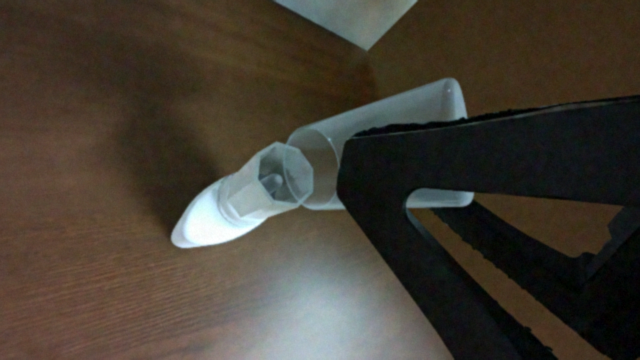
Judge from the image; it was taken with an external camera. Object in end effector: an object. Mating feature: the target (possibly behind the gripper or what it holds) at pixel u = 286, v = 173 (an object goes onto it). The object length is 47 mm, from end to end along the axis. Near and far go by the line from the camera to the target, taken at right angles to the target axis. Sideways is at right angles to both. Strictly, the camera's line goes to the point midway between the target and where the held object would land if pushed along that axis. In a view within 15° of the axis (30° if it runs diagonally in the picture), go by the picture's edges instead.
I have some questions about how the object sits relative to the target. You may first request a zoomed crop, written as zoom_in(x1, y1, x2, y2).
zoom_in(210, 90, 380, 260)
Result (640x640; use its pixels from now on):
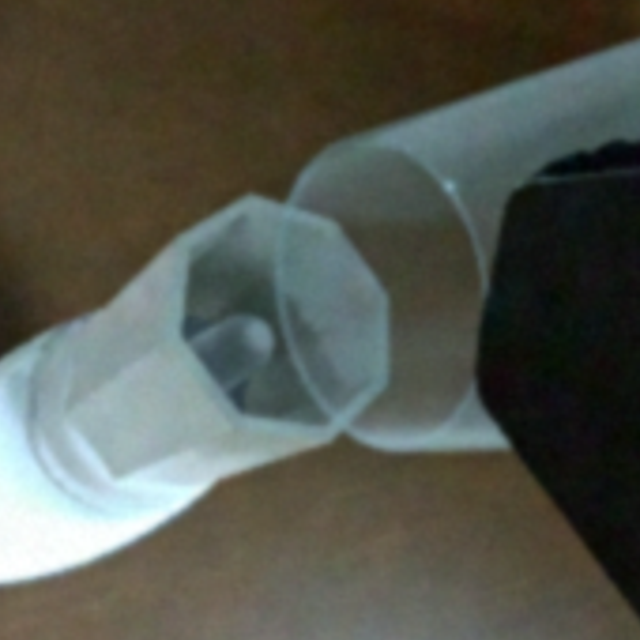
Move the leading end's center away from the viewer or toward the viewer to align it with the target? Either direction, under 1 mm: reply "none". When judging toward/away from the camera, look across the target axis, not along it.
toward
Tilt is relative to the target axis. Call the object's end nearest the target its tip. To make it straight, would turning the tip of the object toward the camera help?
No
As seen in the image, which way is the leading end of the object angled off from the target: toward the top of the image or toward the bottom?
top
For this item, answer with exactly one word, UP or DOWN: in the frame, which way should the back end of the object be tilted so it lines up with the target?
UP
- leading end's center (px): (398,292)
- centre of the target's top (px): (289,315)
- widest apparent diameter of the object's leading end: 318 px
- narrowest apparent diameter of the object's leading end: 212 px
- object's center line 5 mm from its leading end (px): (436,285)
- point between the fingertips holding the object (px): (621,260)
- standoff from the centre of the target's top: 6.5 mm
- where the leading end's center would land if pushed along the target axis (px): (362,311)
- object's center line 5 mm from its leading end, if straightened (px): (428,275)
